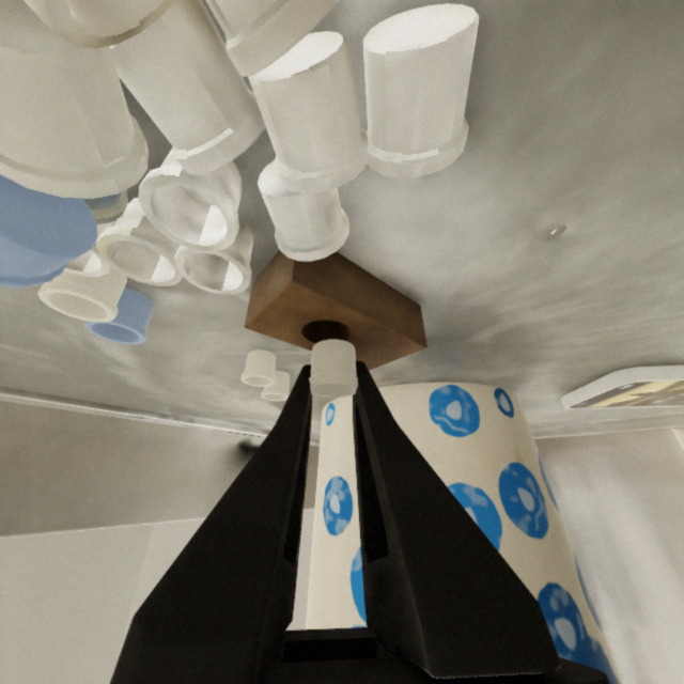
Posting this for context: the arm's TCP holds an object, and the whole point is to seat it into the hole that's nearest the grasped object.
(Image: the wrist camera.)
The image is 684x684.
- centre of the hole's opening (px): [326, 333]
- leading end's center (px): [333, 348]
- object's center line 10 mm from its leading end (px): [333, 372]
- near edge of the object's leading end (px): [334, 338]
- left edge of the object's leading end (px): [312, 348]
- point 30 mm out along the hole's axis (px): [323, 416]
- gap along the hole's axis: 2 mm
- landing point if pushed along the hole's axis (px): [333, 344]
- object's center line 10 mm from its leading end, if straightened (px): [333, 372]
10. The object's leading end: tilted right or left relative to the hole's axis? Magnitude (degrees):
1 degree left
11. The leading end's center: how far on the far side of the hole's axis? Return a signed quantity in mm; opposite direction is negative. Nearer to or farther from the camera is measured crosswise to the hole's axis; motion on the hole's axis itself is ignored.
9
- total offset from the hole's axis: 9 mm
